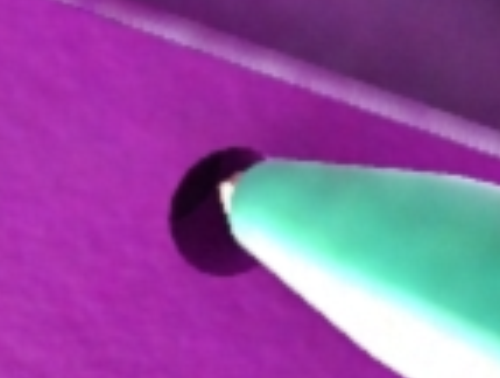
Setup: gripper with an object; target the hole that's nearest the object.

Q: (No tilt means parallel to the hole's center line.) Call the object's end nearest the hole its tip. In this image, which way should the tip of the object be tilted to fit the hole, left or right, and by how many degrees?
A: Right, 4 degrees
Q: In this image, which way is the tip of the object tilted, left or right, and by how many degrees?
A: Left, 4 degrees
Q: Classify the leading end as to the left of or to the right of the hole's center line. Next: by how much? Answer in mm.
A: 1 mm left
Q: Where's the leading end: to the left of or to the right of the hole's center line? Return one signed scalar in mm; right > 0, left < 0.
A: -1
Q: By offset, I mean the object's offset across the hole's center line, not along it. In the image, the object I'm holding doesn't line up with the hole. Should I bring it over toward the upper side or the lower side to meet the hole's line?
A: lower
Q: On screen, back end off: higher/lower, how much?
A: Higher, 4°
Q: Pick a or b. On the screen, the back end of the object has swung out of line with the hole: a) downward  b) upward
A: b
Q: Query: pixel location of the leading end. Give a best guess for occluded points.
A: (225, 187)
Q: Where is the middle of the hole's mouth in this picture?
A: (231, 212)
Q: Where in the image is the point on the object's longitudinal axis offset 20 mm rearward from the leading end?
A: (331, 231)
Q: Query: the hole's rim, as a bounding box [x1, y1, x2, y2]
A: [168, 147, 293, 276]
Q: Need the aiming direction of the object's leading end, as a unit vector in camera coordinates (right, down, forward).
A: [-0.47, -0.06, 0.88]
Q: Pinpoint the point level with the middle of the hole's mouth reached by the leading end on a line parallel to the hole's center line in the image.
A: (216, 180)
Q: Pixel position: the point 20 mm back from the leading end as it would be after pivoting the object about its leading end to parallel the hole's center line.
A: (317, 251)
